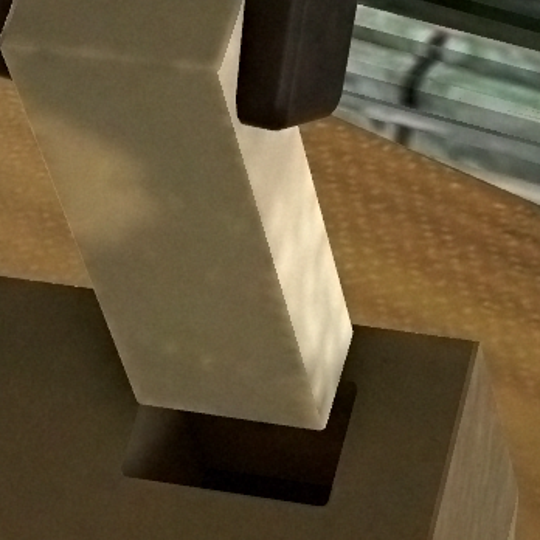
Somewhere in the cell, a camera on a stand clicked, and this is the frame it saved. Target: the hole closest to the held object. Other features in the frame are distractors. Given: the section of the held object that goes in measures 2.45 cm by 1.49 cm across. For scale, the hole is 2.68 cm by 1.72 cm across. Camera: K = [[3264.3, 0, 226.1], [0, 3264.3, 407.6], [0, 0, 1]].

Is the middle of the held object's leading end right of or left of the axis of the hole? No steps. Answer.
right
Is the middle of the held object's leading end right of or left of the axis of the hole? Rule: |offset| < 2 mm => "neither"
right
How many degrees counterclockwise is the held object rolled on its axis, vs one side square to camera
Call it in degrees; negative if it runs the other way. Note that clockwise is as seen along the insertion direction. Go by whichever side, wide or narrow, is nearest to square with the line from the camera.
-30
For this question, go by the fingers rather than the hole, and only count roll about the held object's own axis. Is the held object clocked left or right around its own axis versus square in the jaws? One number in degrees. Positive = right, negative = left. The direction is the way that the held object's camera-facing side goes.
+5
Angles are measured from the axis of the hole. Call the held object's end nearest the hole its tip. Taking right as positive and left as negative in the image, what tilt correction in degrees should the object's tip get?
2°
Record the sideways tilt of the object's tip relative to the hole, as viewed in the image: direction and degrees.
Left, 2°
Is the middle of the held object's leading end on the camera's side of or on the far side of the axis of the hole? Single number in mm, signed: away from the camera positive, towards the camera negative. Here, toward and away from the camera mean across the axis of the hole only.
+6
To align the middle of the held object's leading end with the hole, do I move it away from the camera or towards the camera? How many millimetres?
towards, 6 mm
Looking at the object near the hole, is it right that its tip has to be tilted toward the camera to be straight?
No
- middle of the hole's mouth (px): (239,429)
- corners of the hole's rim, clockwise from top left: (153,353), (359,382), (327,507), (119,475)
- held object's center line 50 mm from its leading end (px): (170,137)
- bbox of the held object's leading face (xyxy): [136, 305, 355, 433]
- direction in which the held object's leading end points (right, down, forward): [0.17, 0.50, 0.85]
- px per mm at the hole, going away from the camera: 7.1
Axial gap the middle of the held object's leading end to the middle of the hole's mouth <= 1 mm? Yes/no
no
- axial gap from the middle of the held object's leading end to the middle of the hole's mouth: 4 mm
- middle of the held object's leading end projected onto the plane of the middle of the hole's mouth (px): (250,381)
